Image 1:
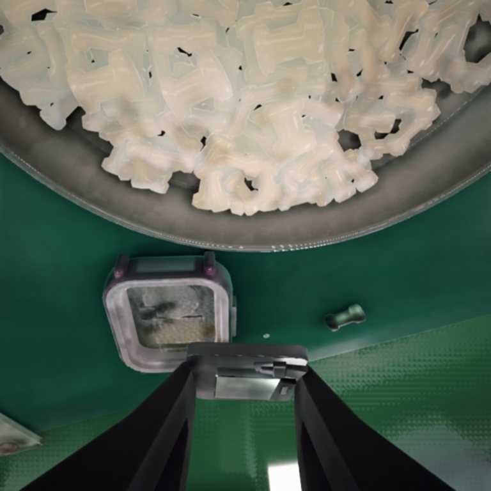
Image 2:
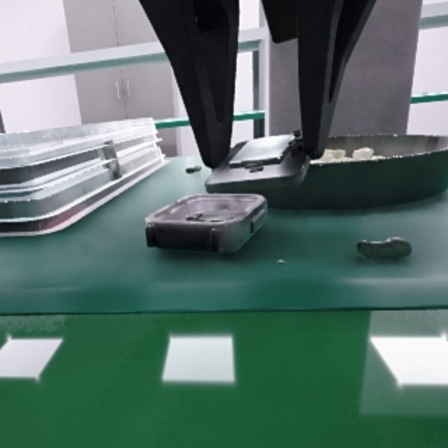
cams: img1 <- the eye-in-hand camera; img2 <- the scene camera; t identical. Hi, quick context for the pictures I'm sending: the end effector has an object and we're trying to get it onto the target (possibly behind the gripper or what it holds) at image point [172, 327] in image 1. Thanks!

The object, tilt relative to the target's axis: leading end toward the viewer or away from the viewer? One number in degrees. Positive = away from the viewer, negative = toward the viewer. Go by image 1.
-14

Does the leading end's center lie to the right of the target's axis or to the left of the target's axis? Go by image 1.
right

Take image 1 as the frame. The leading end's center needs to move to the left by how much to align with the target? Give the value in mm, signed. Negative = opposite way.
20.5

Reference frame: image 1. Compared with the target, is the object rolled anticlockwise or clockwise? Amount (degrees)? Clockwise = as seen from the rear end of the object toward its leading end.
1° anticlockwise

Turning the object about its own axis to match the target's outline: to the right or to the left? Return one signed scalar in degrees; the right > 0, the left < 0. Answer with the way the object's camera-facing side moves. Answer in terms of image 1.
1

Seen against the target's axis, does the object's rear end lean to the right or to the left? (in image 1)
left

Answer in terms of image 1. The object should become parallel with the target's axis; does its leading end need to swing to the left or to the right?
left

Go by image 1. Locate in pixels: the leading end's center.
(245, 369)

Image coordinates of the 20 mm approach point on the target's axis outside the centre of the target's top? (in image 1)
(168, 389)

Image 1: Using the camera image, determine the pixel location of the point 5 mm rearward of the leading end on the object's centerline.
(245, 388)

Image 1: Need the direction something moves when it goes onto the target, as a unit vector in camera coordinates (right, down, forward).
[-0.08, -0.66, 0.75]

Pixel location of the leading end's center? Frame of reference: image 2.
(264, 165)

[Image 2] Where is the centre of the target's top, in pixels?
(208, 210)

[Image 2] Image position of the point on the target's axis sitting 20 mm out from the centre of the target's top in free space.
(205, 153)

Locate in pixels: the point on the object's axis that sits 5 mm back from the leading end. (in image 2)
(262, 150)

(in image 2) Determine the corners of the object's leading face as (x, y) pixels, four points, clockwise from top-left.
(238, 150), (320, 138), (301, 186), (203, 194)

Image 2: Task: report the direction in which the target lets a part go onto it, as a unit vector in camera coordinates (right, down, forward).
[0.10, 0.93, 0.35]

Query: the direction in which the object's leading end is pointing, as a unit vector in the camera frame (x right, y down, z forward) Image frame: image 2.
[0.29, 0.83, 0.48]

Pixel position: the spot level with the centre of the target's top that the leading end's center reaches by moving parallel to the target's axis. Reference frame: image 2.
(264, 212)

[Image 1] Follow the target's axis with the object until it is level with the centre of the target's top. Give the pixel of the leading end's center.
(241, 323)

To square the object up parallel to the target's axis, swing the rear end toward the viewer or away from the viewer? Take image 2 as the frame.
away
